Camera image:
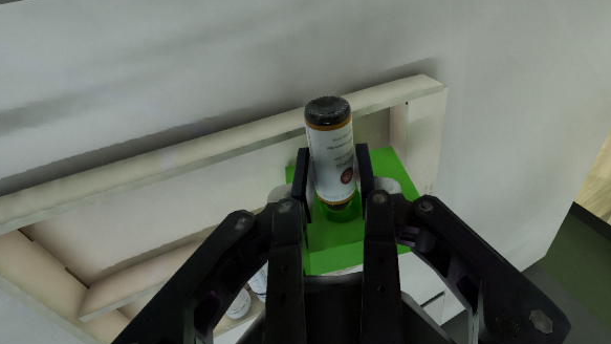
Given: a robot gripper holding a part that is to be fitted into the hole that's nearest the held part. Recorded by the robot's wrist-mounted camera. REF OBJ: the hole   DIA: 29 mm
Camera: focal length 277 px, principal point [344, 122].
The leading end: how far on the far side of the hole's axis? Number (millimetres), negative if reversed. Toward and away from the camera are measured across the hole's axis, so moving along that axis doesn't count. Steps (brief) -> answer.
Leading end at [337, 200], hole at [342, 203]
Gap along the axis ≈ 4.3 mm
Pushed straight in, it lands at [338, 205]
Its miss has a component of 0.7 px toward the camera
Scale that way ≈ 1.23 px/mm
Offset = 0.7 / 1.23 = 0.6 mm
So: -0.6

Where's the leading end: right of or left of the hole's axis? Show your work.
Leading end at [337, 200], hole at [342, 203]
Gap along the axis ≈ 4.3 mm
Pushed straight in, it lands at [338, 205]
Its miss has a component of 4.3 px left
Scale that way ≈ 1.55 px/mm
Offset = 4.3 / 1.55 = 2.8 mm
So: Left
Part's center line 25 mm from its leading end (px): [334, 172]
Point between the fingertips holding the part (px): [332, 157]
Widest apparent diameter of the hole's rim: 45 px
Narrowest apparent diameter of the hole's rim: 36 px
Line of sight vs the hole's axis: 40°
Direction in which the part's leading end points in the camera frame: [0.06, 0.83, 0.55]
